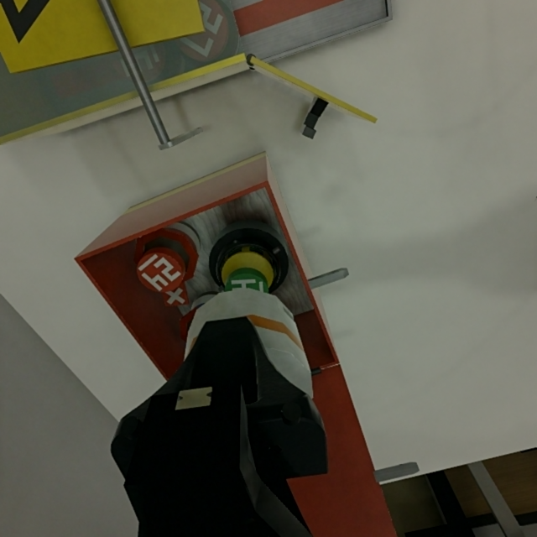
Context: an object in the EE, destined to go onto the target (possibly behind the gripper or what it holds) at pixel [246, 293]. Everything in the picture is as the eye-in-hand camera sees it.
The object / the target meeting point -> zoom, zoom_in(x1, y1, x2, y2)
zoom_in(160, 230, 360, 430)
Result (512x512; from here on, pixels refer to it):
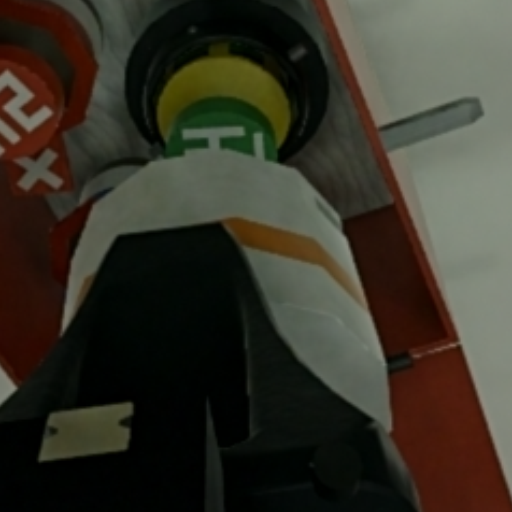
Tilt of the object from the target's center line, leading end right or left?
Left
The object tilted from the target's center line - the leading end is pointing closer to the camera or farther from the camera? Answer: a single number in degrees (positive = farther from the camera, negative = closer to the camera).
1
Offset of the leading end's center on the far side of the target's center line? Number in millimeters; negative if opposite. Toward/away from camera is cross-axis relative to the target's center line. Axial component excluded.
-4.1
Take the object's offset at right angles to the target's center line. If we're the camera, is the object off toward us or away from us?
toward us
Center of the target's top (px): (220, 161)
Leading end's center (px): (211, 265)
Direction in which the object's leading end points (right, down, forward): [-0.12, -0.46, 0.88]
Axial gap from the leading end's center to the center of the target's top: 51.8 mm
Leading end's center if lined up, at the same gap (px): (212, 279)
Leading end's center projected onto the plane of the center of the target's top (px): (219, 149)
